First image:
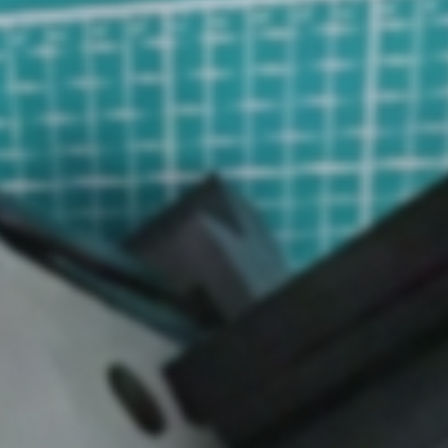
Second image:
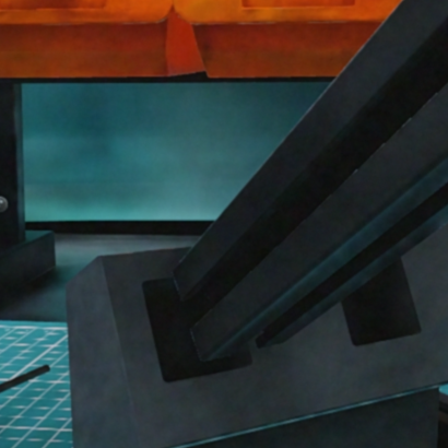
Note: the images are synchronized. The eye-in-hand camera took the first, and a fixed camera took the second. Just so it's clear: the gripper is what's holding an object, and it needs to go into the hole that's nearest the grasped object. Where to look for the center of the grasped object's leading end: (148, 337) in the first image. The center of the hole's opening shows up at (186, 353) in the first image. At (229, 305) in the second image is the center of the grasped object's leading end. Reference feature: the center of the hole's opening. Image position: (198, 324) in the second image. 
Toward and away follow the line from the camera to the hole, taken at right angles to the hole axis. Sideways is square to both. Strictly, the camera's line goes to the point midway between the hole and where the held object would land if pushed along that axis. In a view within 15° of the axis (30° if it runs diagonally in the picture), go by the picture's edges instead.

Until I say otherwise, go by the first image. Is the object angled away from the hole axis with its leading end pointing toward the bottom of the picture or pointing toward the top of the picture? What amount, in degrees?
0.5 deg up
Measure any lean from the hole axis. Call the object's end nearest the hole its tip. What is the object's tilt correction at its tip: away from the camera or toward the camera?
The tip needs 7.4° toward the camera.
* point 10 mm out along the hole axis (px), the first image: (161, 342)
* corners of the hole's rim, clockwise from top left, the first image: (123, 338), (200, 281), (256, 370), (171, 429)
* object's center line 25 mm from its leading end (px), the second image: (281, 258)
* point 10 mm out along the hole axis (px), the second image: (219, 313)
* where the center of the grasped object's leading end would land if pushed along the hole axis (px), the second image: (197, 323)
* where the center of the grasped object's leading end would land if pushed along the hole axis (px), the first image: (187, 354)
